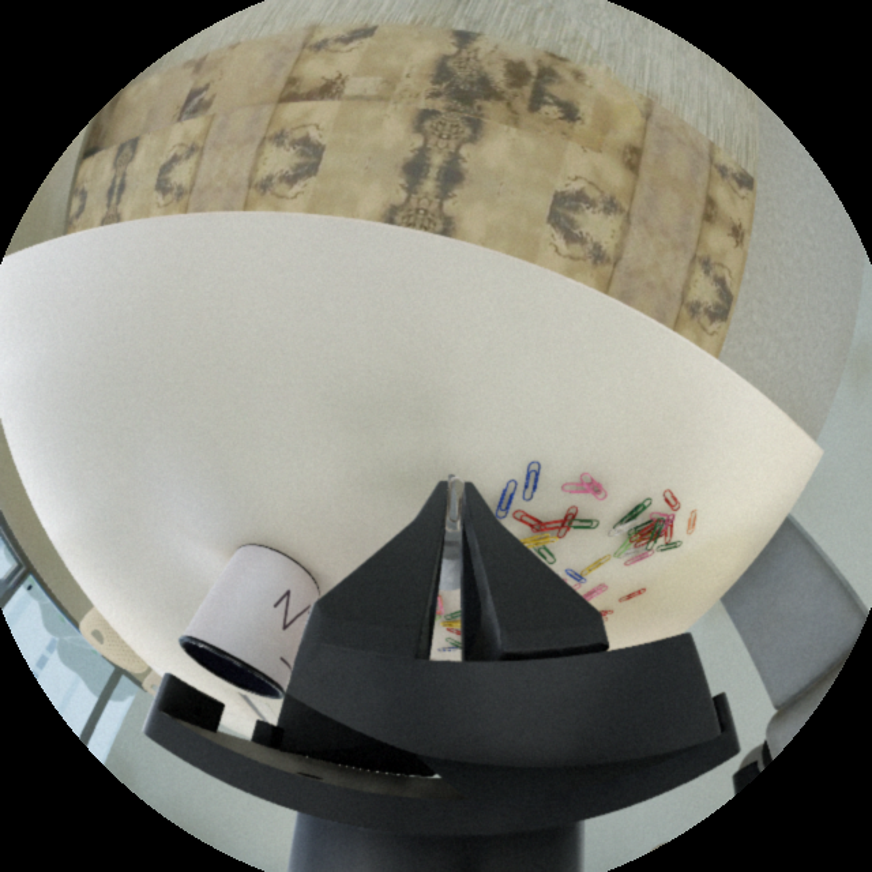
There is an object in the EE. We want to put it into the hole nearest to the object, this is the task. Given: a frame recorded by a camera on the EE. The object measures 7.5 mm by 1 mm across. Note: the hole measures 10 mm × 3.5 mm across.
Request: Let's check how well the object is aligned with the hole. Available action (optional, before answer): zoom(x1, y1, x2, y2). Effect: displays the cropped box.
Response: zoom(370, 430, 510, 570)
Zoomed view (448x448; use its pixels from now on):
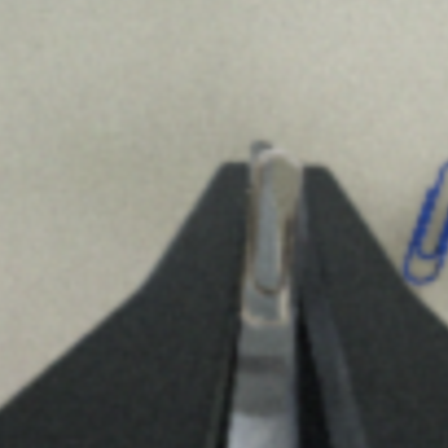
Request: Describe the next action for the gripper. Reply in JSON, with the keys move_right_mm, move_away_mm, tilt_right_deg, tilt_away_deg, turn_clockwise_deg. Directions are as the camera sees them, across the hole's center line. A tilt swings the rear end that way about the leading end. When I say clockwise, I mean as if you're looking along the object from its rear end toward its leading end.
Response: {"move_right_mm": -0.2, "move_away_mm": 0.8, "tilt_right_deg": -1, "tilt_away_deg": 0, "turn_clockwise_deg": -16}
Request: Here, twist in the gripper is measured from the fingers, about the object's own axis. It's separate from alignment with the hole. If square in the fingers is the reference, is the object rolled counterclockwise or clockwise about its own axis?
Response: Clockwise
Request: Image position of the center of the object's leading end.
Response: (262, 327)
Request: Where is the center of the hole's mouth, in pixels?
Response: (258, 364)
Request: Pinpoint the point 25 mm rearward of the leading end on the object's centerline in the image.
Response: (275, 165)
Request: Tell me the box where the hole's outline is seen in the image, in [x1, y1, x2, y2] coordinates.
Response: [219, 353, 296, 375]
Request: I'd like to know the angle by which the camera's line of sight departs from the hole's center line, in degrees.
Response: 45°
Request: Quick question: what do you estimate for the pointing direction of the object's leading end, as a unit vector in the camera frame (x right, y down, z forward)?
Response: [-0.03, 0.89, 0.45]
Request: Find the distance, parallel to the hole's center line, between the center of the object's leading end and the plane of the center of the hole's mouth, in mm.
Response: 7.5 mm
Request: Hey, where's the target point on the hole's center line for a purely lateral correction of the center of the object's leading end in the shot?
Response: (261, 323)
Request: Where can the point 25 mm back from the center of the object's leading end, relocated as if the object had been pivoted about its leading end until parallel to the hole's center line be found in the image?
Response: (273, 164)
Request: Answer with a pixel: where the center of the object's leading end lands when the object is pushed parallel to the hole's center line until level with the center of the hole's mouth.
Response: (259, 368)
